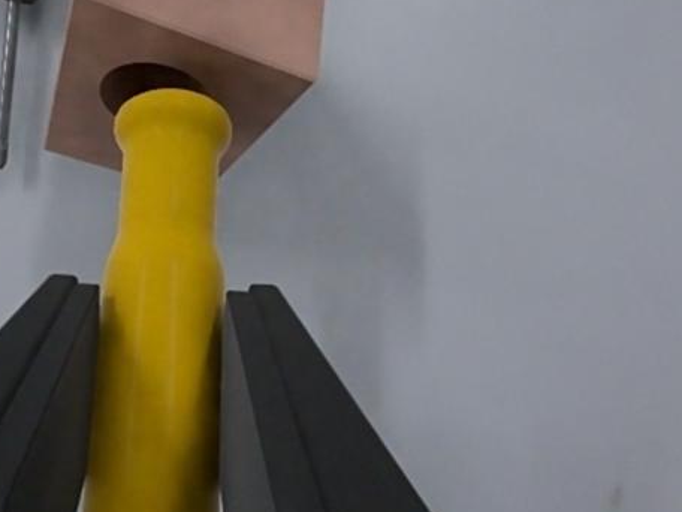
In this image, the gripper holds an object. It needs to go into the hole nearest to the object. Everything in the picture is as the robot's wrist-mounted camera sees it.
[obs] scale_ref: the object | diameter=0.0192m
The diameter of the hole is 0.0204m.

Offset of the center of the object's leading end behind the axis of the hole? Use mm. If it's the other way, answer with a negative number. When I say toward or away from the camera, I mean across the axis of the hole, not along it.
-4.6
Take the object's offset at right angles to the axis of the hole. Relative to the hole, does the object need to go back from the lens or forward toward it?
Back from the lens, 4.6 mm.
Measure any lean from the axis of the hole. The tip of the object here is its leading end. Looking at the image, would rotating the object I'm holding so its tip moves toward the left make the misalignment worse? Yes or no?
Yes
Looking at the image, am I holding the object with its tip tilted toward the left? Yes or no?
Yes
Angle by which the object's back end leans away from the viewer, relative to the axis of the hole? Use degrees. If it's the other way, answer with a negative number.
-1
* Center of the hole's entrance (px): (156, 101)
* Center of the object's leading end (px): (173, 121)
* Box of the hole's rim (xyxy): [99, 62, 213, 134]
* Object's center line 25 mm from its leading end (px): (165, 264)
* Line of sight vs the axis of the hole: 56 degrees
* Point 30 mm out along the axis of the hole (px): (126, 260)
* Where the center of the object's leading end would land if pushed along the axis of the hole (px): (178, 90)
